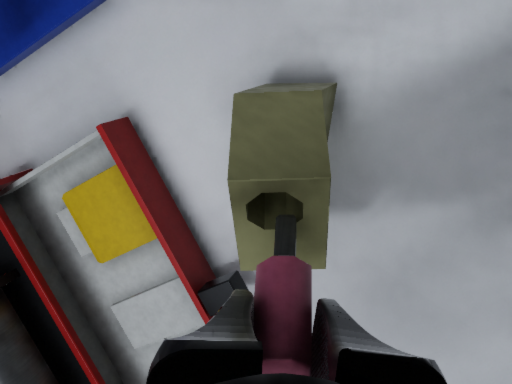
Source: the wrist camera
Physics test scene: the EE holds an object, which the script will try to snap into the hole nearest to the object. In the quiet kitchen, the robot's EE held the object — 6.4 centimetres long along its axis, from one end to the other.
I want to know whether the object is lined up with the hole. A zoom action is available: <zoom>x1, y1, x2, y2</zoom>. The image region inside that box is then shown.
<zoom>110, 94, 400, 384</zoom>
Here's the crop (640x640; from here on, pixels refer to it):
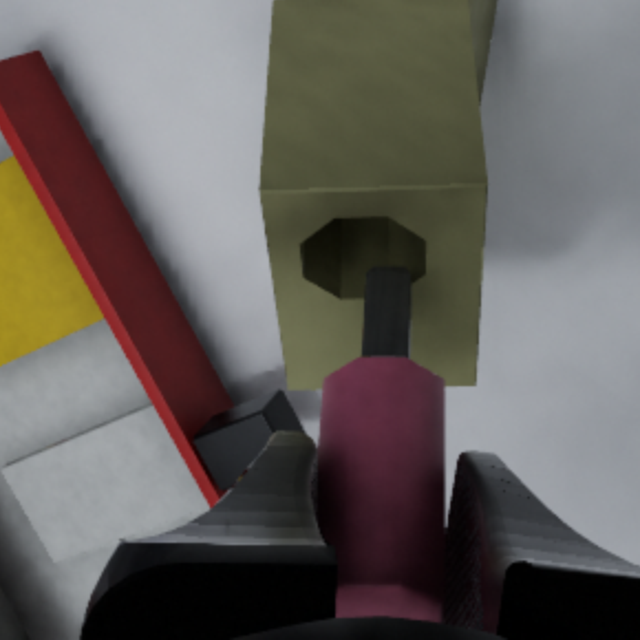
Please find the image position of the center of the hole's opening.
(363, 259)
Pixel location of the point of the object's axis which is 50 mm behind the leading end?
(379, 529)
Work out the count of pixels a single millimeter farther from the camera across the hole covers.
3.6
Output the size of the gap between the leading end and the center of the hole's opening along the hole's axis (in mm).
0.2 mm
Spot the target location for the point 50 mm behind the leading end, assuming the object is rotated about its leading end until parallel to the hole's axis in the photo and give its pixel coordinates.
(397, 526)
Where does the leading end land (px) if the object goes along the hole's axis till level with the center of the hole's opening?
(389, 274)
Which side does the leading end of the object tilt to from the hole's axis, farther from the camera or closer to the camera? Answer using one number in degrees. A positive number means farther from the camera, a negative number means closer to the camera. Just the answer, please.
-1
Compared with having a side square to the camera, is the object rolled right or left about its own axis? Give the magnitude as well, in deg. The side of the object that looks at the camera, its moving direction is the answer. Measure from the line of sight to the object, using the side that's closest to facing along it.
left, 4°
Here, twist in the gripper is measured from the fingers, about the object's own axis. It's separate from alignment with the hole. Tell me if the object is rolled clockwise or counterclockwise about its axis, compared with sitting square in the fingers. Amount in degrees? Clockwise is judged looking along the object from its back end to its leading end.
counterclockwise, 7°
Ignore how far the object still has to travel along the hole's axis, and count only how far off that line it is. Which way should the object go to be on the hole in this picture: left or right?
left
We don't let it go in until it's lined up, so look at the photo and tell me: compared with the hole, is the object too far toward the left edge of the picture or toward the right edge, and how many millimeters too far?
Toward the right edge, 4.7 mm
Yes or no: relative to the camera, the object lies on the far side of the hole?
Yes
